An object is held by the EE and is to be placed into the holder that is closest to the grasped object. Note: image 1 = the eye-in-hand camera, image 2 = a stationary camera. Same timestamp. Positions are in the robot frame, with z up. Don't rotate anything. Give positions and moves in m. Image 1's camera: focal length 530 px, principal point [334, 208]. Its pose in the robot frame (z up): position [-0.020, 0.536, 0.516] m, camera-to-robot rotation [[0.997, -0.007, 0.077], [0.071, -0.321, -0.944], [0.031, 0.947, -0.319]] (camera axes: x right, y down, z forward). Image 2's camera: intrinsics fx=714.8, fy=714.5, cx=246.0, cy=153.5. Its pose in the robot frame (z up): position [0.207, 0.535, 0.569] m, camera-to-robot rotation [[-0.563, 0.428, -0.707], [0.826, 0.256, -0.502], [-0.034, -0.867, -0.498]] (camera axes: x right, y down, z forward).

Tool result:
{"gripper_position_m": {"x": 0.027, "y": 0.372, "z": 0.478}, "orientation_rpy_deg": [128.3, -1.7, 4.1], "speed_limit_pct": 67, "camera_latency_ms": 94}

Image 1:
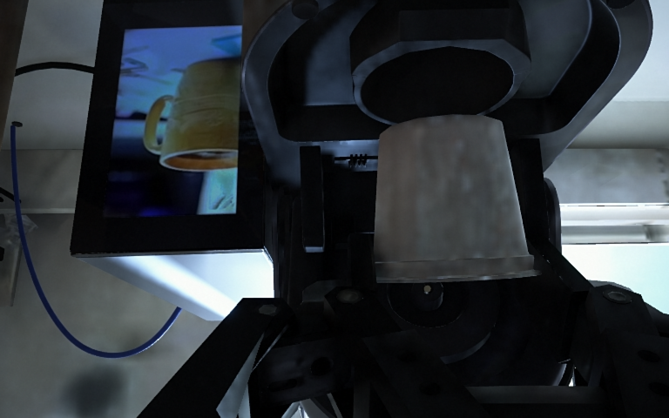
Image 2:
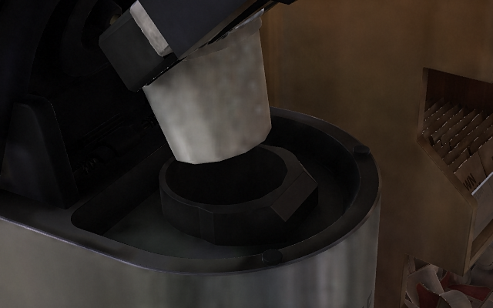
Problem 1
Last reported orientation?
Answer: [128.3, -1.7, 4.1]
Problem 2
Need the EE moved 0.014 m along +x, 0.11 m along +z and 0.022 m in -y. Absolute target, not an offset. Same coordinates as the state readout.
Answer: {"x": 0.041, "y": 0.350, "z": 0.588}
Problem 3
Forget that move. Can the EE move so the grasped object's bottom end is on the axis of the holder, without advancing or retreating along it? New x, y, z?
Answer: {"x": 0.027, "y": 0.373, "z": 0.478}
